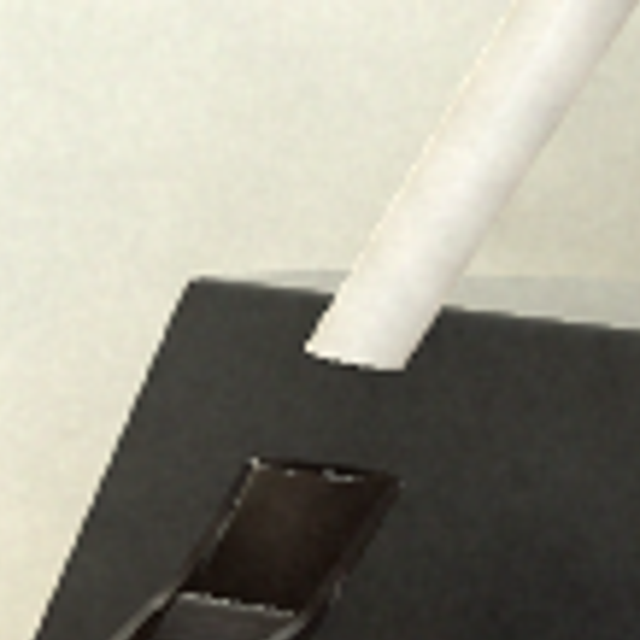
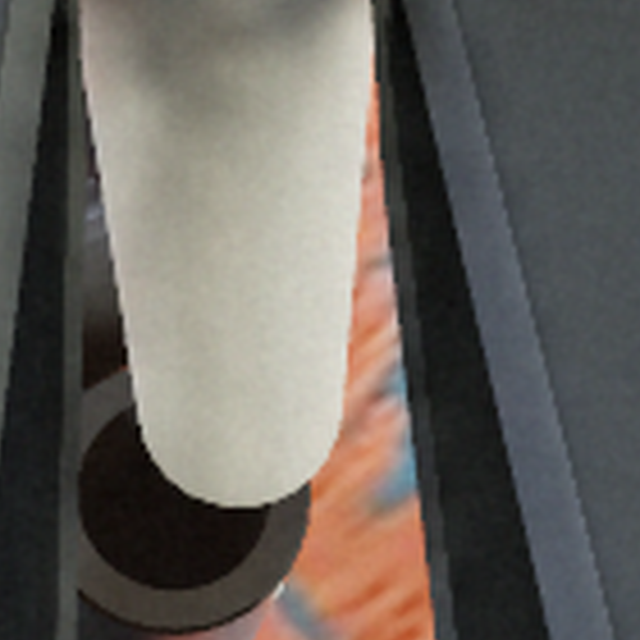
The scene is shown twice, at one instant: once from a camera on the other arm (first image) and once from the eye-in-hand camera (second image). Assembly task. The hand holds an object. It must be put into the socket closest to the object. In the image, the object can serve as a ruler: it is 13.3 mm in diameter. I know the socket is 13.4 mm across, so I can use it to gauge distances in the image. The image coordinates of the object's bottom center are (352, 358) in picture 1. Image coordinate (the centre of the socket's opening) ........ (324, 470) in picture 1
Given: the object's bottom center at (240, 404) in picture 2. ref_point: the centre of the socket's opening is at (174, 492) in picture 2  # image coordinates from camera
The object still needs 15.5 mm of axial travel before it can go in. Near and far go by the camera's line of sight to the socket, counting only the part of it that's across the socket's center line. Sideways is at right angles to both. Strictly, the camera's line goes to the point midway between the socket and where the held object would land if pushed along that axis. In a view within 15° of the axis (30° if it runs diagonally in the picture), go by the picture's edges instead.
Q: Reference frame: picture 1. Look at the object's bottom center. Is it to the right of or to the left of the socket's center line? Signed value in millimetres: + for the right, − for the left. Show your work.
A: Bottom at (352, 358), socket at (324, 470)
Gap along the axis ≈ 15.5 mm
Pushed straight in, it lands at (297, 467)
Its miss has a component of 27.1 px to the left
Scale that way ≈ 7.39 px/mm
Offset = 27.1 / 7.39 = 3.7 mm
Answer: -3.7
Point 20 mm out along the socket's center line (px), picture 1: (398, 327)
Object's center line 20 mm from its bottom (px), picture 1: (448, 205)
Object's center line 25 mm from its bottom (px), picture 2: (236, 295)
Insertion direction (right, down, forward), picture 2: [-0.12, 0.47, 0.87]
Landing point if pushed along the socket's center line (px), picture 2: (219, 467)
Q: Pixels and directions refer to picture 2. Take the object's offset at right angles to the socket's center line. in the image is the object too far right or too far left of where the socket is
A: too far right
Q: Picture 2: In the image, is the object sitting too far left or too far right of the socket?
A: Right
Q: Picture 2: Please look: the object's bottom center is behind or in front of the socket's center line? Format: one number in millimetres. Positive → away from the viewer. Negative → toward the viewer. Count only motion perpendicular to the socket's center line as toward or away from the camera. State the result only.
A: +2.7
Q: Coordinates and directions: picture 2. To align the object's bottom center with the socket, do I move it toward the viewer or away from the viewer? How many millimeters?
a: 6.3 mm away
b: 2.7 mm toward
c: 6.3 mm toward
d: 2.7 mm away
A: b
